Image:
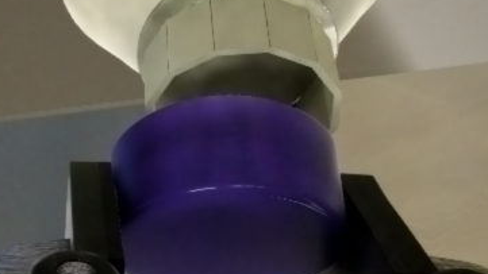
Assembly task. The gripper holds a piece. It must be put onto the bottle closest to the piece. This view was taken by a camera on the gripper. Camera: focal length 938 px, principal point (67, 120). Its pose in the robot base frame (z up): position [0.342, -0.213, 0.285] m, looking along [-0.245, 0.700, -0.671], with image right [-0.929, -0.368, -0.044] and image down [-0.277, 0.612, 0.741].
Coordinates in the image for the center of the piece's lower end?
(218, 161)

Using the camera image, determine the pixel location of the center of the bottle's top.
(242, 117)

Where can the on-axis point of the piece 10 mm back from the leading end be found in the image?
(222, 210)

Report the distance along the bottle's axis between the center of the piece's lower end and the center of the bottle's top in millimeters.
10 mm

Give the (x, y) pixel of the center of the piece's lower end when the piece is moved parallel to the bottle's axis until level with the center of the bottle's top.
(215, 118)

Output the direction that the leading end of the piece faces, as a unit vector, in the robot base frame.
[0.07, -0.13, -0.99]

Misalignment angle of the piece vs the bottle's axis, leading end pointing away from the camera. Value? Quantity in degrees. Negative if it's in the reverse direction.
-8

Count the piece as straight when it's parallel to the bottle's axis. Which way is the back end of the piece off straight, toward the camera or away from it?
Away from the camera, by 8°.

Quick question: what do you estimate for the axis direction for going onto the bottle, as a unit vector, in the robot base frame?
[0.00, 0.00, -1.00]

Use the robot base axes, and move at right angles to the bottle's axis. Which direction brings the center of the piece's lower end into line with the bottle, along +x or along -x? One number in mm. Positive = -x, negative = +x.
+4

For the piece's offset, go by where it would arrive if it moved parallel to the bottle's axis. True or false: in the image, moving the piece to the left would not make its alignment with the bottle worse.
False

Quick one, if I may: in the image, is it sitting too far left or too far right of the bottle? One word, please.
left
